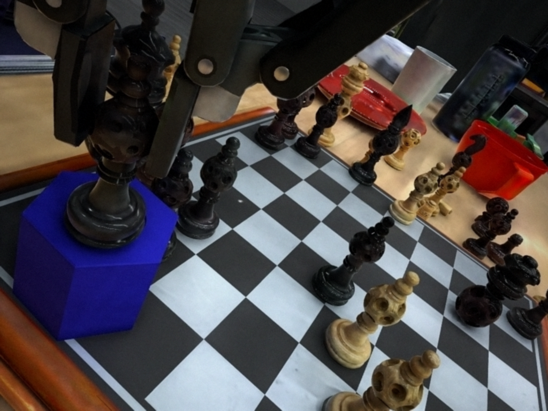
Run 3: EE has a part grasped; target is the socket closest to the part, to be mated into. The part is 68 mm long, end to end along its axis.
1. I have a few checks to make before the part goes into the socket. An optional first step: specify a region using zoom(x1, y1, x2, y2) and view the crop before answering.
zoom(0, 0, 320, 320)
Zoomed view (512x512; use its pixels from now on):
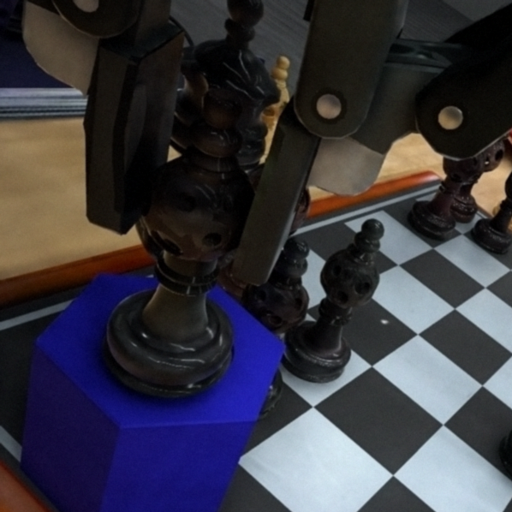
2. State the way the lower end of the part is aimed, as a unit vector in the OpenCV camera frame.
[-0.39, 0.70, 0.60]
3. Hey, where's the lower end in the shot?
(172, 352)
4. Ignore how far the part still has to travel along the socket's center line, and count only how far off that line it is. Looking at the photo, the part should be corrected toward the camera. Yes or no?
No
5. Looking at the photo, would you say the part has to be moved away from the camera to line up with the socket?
Yes
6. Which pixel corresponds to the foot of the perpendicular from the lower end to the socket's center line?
(178, 329)
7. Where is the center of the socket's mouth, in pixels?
(174, 342)
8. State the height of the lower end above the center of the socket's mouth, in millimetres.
4.6
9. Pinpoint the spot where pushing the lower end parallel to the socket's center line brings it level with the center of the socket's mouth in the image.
(168, 365)
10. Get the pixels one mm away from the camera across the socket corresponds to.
2.7
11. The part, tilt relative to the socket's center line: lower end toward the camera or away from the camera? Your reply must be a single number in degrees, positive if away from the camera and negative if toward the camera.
3
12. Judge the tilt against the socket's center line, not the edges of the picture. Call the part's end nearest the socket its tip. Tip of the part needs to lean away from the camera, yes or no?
No
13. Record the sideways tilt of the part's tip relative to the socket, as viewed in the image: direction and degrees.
Right, 3°
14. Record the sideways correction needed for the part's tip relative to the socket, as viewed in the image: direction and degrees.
Left, 3°
